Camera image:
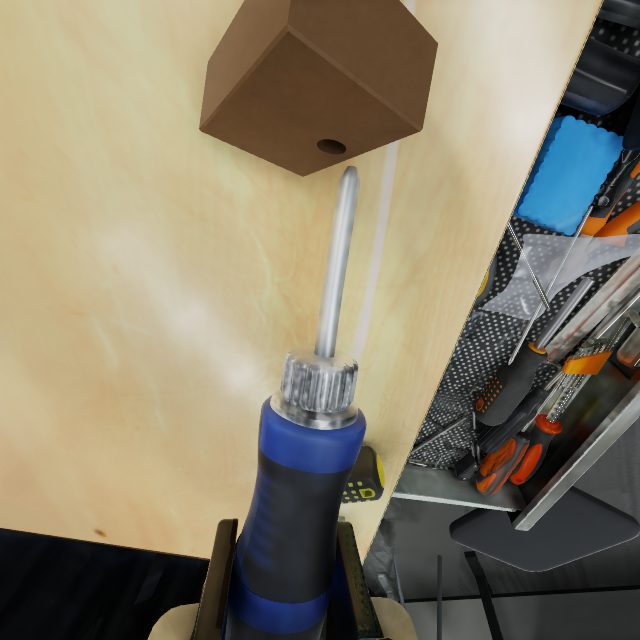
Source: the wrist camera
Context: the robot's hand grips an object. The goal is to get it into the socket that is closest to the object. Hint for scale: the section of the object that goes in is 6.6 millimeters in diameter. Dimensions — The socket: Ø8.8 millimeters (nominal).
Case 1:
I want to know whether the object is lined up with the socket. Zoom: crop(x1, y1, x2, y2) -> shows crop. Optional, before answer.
crop(290, 110, 460, 280)
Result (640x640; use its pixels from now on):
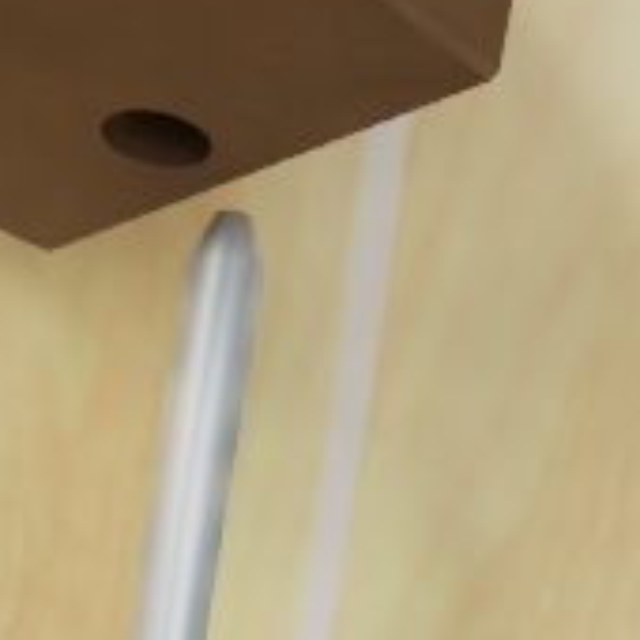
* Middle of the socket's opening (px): (156, 139)
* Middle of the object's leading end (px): (234, 216)
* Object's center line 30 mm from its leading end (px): (166, 599)
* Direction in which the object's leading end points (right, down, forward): [0.17, -0.98, -0.14]

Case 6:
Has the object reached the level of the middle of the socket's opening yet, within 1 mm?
No
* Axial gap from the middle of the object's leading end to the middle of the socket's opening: 4.8 mm
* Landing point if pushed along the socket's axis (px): (245, 154)
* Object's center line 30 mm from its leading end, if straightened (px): (170, 598)

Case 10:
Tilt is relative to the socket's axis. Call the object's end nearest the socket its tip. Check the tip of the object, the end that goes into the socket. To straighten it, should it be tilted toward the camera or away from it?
Away from it

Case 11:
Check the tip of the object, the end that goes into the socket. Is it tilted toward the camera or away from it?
Toward the camera

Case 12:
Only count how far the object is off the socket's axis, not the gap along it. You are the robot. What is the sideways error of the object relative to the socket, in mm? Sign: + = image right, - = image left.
+7.0 mm

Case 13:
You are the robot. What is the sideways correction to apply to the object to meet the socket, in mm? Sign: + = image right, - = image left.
-7.0 mm
